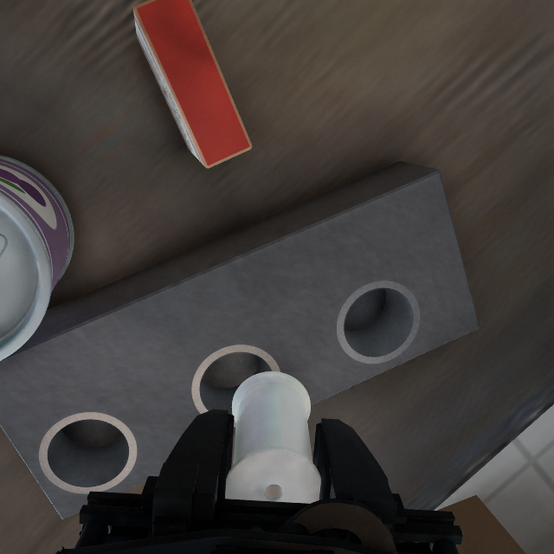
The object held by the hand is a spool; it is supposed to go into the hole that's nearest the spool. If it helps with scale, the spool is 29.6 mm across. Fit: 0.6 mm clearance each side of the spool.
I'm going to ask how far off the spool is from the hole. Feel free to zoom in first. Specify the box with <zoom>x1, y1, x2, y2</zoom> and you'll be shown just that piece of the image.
<zoom>150, 260, 420, 530</zoom>
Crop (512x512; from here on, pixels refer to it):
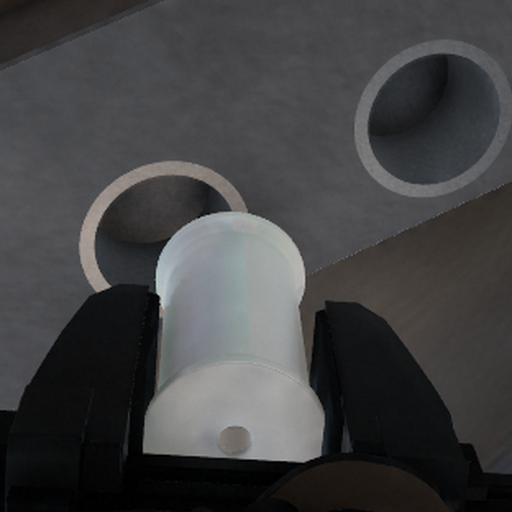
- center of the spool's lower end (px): (230, 277)
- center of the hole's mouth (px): (166, 241)
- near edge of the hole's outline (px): (143, 180)
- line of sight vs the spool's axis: 31.6°
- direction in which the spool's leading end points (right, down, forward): [-0.03, -0.32, 0.95]
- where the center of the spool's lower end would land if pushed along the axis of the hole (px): (212, 233)

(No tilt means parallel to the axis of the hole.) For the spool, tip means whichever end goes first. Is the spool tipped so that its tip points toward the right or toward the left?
Its tip points toward the right.
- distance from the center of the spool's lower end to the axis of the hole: 10.0 mm
